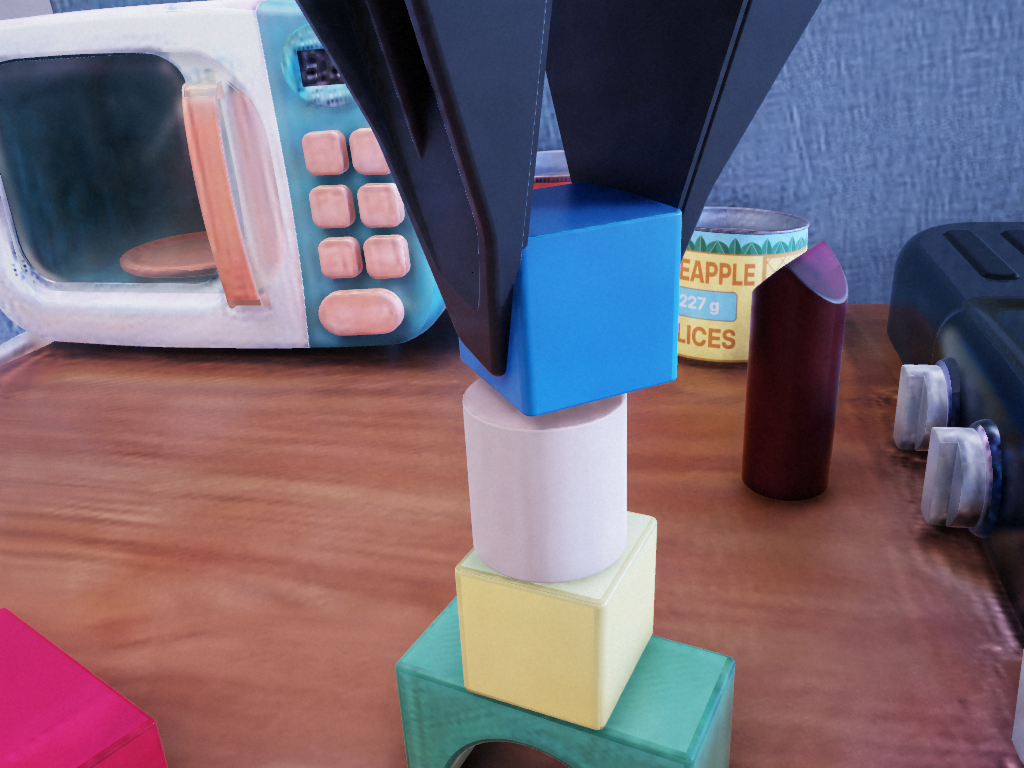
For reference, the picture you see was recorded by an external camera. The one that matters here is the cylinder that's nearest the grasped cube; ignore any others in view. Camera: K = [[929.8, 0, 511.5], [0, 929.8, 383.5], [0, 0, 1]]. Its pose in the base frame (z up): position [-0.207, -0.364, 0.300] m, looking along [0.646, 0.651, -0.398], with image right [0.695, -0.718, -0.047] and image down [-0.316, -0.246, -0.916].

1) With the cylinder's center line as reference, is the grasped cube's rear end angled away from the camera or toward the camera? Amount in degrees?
toward, 1°

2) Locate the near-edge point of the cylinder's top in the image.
[544, 429]

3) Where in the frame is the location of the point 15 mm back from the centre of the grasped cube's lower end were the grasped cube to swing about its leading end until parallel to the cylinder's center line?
[563, 287]

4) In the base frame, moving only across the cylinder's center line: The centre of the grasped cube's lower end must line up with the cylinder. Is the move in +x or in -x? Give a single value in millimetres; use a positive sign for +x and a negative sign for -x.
-5

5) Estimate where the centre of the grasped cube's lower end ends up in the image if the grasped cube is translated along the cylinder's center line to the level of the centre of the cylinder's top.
[565, 384]

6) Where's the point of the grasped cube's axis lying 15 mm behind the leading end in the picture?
[562, 287]

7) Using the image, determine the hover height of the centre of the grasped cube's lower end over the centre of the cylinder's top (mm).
3 mm

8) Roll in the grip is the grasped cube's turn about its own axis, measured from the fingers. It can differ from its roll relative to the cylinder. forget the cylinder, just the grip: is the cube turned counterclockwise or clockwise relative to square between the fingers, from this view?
clockwise

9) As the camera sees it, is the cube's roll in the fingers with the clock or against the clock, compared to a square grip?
with the clock

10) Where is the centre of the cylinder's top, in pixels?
[544, 393]

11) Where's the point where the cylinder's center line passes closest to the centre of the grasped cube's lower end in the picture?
[543, 377]

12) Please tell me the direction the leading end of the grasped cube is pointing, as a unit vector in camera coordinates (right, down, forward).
[0.05, 0.91, 0.41]

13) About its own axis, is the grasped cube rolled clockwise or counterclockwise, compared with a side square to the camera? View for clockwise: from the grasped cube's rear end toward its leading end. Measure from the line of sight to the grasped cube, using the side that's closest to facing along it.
counterclockwise

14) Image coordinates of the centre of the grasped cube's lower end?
[565, 369]

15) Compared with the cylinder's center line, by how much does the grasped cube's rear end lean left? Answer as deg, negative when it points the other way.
0

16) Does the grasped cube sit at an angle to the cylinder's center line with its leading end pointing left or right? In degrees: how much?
0°

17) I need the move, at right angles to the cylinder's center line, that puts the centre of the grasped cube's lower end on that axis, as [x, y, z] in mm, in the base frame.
[-5.0, 0.6, 0.0]

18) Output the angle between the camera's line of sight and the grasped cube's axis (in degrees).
67°

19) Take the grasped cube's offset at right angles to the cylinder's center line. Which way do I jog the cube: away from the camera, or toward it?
toward

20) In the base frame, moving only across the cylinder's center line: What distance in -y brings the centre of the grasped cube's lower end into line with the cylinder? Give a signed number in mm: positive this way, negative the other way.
-1

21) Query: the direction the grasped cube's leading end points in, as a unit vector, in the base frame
[0.01, 0.01, -1.00]
